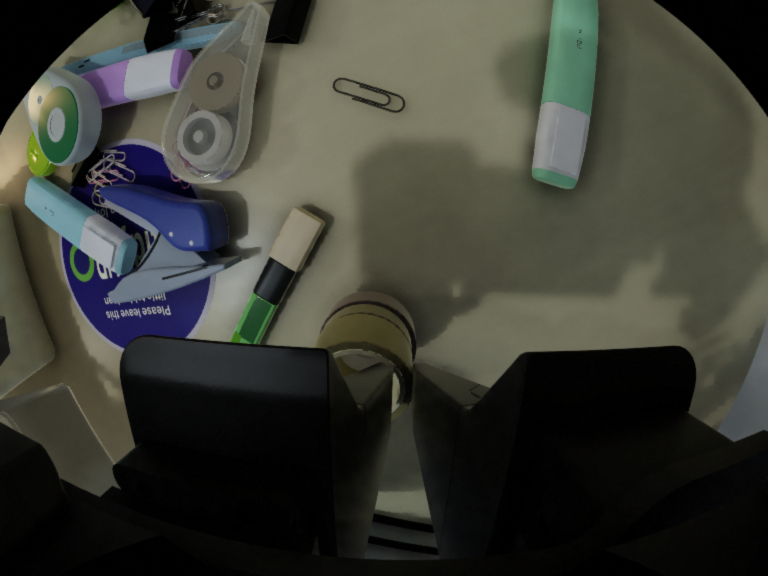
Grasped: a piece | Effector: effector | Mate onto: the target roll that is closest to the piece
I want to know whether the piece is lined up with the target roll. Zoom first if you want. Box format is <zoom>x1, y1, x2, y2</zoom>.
<zoom>220, 220, 470, 470</zoom>
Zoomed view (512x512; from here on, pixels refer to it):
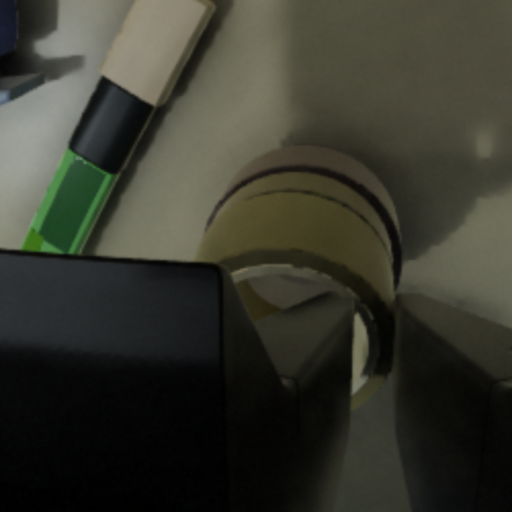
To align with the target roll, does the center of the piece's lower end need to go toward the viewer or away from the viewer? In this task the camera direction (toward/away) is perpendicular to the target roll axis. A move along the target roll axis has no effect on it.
Away
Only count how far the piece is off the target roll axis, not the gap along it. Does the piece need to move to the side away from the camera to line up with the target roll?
Yes
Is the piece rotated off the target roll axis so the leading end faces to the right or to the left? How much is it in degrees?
Left, 1°
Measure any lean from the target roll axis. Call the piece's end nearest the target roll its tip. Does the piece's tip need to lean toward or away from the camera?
It needs to lean away from the camera.
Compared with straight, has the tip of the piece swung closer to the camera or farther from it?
closer
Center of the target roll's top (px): (293, 285)
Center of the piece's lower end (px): (292, 281)
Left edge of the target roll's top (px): (194, 265)
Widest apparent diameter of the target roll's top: 200 px
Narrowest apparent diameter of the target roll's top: 177 px
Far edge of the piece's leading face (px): (277, 357)
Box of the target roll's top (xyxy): [196, 190, 394, 369]
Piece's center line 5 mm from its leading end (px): (289, 298)
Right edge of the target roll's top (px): (393, 303)
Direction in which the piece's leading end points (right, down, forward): [0.03, -0.37, 0.93]
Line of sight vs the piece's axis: 33°
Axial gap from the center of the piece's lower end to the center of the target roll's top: 15 mm
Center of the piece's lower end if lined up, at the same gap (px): (286, 322)
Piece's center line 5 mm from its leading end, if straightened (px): (289, 294)
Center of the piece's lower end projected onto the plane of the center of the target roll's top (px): (298, 246)
